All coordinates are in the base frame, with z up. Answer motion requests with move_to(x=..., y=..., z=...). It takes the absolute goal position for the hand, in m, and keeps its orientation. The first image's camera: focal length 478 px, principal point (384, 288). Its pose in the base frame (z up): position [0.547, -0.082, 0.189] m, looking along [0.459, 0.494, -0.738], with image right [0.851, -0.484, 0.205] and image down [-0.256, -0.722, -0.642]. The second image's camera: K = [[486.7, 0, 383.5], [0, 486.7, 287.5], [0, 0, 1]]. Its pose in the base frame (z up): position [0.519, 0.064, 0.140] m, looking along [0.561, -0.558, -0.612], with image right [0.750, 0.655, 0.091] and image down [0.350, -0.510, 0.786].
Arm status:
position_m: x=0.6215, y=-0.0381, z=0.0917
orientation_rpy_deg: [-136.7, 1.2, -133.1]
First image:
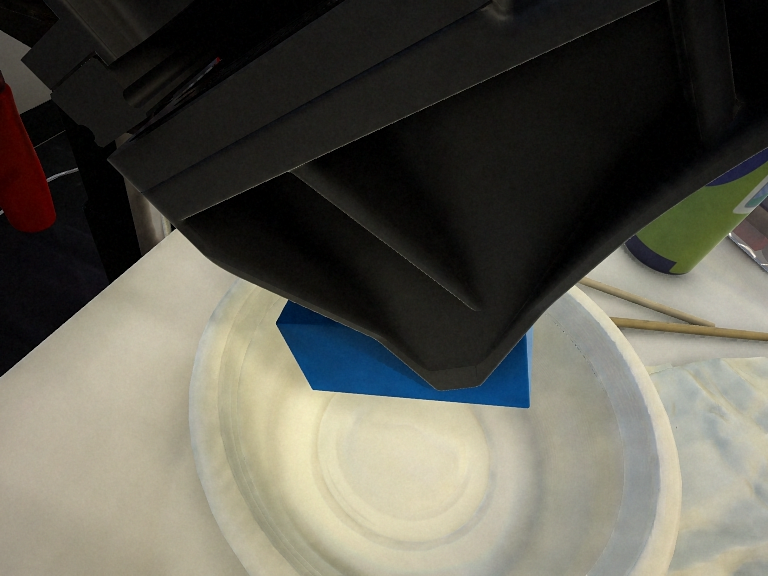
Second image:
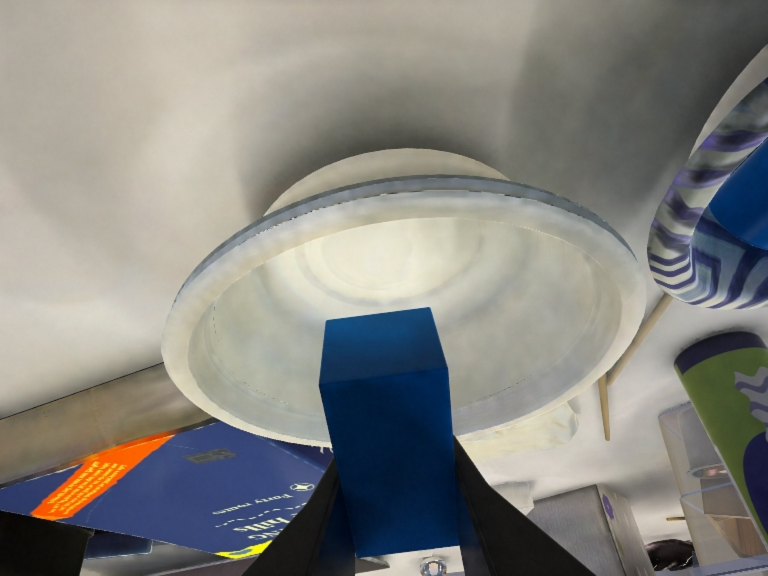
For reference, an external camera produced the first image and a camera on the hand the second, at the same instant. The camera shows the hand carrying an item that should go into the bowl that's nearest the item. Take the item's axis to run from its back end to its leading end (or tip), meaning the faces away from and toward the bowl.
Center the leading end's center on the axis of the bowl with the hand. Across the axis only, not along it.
move_to(x=0.6344, y=-0.0416, z=0.0917)
